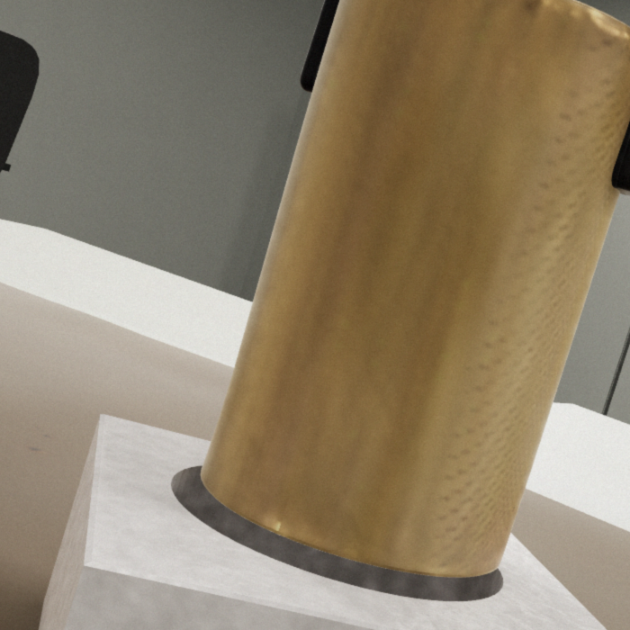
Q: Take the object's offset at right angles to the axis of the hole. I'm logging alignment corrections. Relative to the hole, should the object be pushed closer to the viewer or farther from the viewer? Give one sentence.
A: It should be pushed closer to the viewer.
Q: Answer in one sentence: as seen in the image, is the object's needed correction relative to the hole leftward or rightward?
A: Its needed correction is leftward.
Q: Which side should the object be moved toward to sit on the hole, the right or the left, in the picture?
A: left
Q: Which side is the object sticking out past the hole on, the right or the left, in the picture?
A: right
